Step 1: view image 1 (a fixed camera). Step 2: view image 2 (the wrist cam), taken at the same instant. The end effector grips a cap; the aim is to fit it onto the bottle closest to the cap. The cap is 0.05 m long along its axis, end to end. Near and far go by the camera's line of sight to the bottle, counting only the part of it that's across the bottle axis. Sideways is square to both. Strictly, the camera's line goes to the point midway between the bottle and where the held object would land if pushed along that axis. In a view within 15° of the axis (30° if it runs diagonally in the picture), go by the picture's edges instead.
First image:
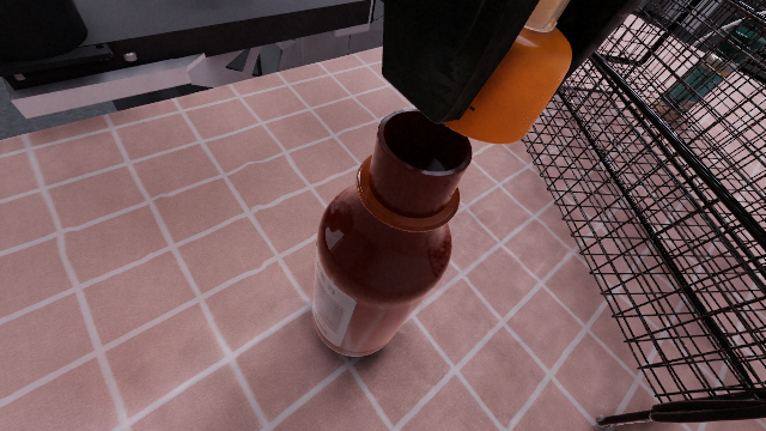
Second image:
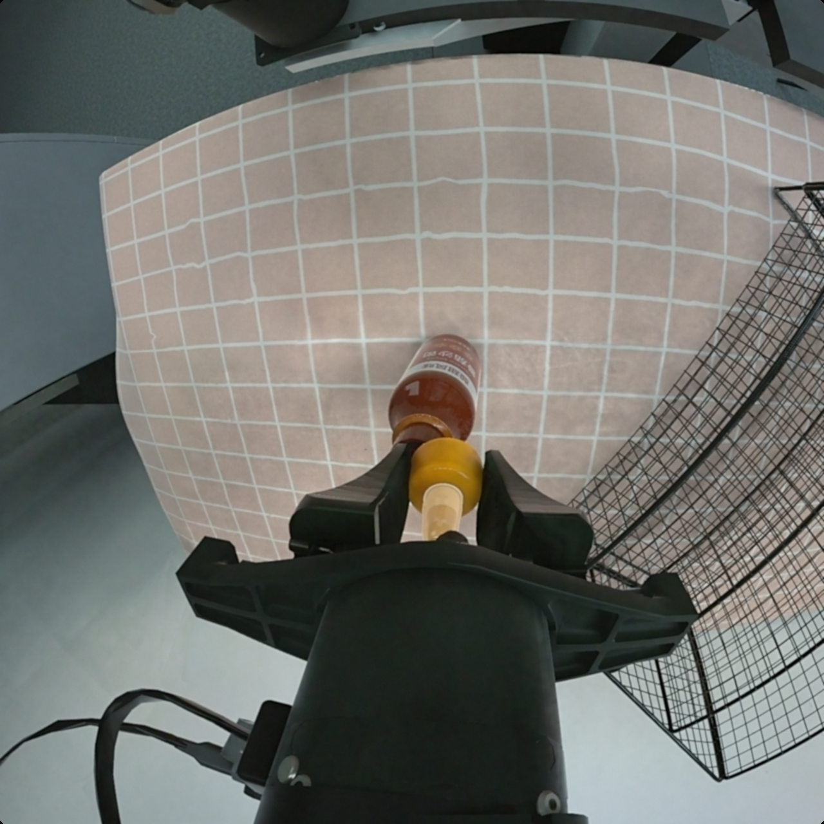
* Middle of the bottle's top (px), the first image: (426, 139)
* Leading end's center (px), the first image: (471, 103)
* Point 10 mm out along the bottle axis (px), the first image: (439, 105)
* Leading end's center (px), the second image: (446, 468)
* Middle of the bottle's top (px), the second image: (414, 461)
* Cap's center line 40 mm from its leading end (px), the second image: (442, 530)
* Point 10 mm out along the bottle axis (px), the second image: (410, 473)
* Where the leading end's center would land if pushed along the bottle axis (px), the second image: (447, 462)
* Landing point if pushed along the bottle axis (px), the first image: (463, 120)
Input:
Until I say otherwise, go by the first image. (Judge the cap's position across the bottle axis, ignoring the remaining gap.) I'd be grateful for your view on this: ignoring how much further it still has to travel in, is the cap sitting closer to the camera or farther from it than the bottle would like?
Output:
farther
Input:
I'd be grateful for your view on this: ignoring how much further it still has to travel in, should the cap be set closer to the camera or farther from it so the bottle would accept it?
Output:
closer
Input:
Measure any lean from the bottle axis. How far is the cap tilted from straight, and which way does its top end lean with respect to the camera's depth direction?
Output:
4 degrees, top end away from the camera
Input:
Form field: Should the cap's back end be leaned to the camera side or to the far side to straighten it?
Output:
The back end should be leaned 4° to the camera side.
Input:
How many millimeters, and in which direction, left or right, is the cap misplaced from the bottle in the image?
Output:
6.8 mm, right
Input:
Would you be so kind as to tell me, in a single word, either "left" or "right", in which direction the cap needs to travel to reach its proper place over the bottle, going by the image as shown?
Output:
left
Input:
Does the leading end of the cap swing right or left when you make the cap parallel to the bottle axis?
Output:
Right
